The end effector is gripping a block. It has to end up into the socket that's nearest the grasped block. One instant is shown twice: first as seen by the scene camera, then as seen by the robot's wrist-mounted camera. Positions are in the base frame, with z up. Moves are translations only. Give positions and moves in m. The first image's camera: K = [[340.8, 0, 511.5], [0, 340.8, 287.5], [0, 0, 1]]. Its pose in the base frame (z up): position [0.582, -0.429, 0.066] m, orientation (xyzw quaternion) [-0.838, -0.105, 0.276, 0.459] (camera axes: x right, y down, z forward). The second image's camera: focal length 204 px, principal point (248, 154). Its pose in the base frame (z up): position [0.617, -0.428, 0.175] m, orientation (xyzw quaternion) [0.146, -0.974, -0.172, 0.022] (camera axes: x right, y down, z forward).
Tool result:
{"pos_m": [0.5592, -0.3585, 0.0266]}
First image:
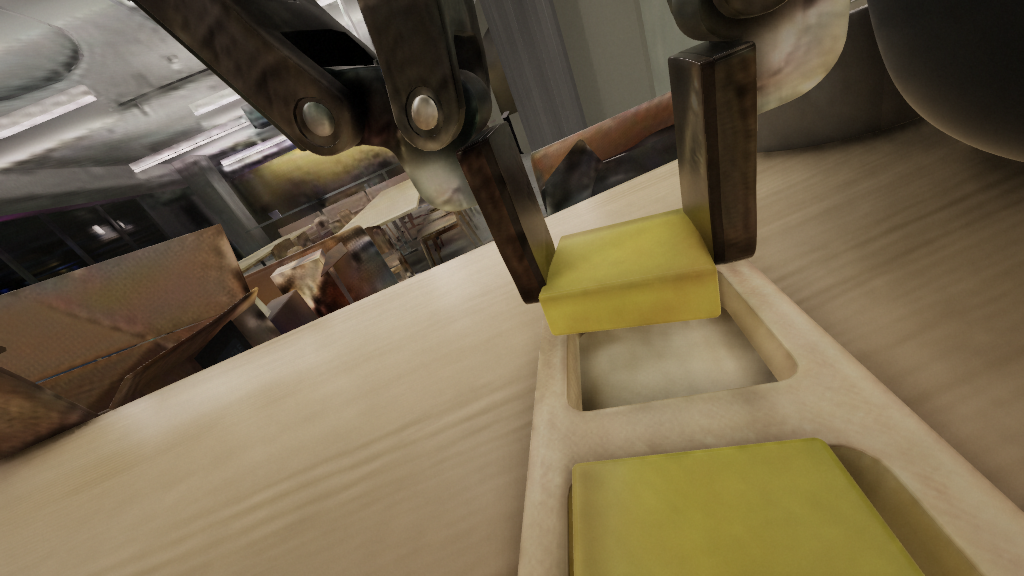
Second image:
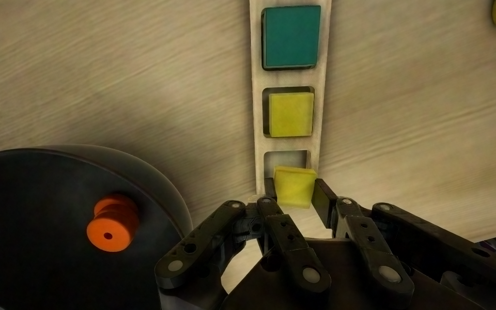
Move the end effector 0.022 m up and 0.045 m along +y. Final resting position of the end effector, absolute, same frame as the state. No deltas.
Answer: [0.5592, -0.3135, 0.0486]
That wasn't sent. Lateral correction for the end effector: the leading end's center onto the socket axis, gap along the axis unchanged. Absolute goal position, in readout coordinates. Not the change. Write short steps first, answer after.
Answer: Now at [0.5592, -0.3585, 0.0266]
Move by [0.0050, -0.0067, 0.0000]
x: 0.5592 + 0.0050 = 0.5642
y: -0.3585 - 0.0067 = -0.3652
z: 0.0266 + 0.0000 = 0.0266
Final answer: [0.5642, -0.3652, 0.0266]
